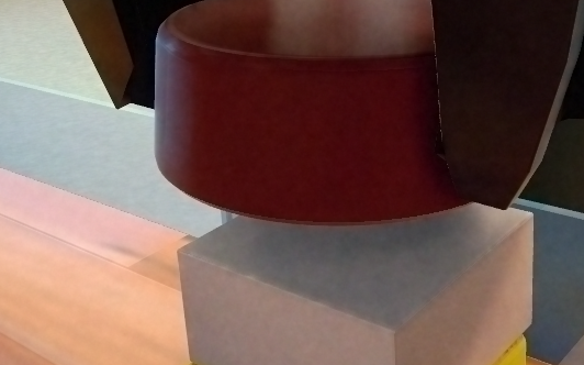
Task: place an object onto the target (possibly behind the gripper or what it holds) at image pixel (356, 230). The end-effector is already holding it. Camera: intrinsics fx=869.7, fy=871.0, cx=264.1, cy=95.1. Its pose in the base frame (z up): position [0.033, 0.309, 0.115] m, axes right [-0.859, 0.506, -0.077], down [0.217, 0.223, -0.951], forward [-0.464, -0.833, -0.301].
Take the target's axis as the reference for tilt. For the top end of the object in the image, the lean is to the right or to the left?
right

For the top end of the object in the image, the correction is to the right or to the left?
left

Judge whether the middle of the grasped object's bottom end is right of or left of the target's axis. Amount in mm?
2 mm left

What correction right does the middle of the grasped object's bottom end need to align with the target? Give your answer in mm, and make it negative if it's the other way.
2

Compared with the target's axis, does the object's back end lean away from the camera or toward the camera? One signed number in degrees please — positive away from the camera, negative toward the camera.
1

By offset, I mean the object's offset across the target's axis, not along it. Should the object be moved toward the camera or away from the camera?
toward the camera

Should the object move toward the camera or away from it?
toward

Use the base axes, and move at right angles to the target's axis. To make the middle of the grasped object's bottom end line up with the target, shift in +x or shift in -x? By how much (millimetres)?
0 mm

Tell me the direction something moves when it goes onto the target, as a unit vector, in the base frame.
[0.00, 0.00, -1.00]

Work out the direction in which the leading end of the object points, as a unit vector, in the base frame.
[0.05, -0.02, -1.00]

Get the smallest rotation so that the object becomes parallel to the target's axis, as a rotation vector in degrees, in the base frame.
[1, 3, 0]
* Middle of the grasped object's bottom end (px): [336, 152]
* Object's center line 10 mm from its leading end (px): [335, 66]
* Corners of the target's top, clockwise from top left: [172, 249], [331, 162], [537, 212], [394, 333]
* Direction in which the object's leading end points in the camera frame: [0.03, 0.96, 0.29]
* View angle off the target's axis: 63 deg
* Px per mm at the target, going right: 8.9
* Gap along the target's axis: 8 mm
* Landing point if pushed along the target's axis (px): [339, 219]
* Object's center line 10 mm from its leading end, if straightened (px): [331, 67]
